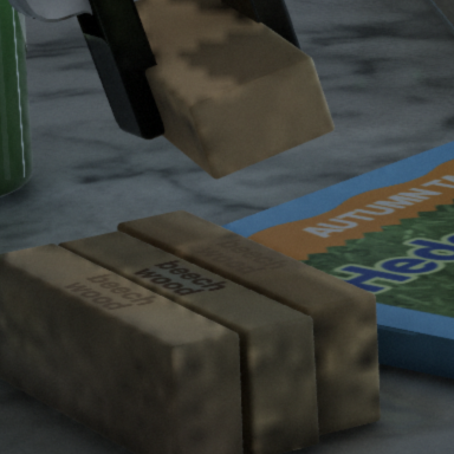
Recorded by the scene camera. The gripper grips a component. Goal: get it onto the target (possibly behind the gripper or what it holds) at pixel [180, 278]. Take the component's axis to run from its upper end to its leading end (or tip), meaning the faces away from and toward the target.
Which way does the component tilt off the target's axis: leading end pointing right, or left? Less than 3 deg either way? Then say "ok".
Right
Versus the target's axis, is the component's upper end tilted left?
Yes
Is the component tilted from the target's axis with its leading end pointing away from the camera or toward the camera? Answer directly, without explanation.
Away
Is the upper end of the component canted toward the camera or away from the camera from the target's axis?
Toward
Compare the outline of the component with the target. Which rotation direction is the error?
Clockwise
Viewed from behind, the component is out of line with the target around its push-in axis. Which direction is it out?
Clockwise
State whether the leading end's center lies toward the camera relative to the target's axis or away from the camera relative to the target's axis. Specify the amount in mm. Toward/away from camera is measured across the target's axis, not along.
Away, 23.6 mm
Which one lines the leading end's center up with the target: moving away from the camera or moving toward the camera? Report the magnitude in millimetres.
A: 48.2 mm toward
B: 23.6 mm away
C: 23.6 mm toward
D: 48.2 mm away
C
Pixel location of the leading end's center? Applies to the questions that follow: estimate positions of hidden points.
[218, 111]
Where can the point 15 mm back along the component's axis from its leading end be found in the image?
[194, 40]
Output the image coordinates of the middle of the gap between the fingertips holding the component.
[214, 102]
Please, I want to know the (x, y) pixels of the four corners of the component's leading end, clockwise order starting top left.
[107, 91], [221, 46], [338, 133], [215, 183]
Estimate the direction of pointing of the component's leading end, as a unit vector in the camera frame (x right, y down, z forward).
[0.29, 0.88, 0.38]
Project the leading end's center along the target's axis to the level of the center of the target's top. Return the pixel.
[225, 240]
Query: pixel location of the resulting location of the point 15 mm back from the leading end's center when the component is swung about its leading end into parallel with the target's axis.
[213, 35]
